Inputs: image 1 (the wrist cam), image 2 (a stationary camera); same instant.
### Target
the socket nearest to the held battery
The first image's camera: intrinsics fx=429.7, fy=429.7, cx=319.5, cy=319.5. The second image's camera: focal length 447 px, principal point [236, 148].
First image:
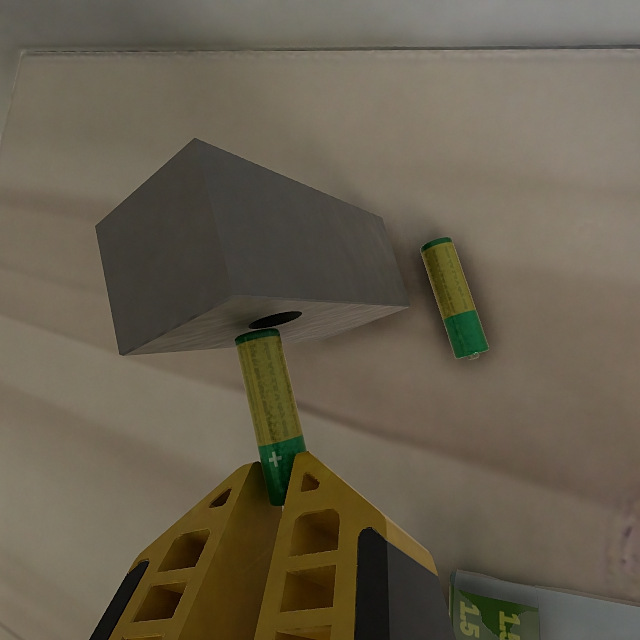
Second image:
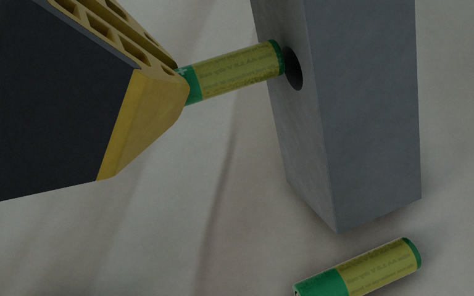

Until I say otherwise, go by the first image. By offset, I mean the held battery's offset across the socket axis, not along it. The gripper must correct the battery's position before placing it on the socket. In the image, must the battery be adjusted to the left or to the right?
To the right
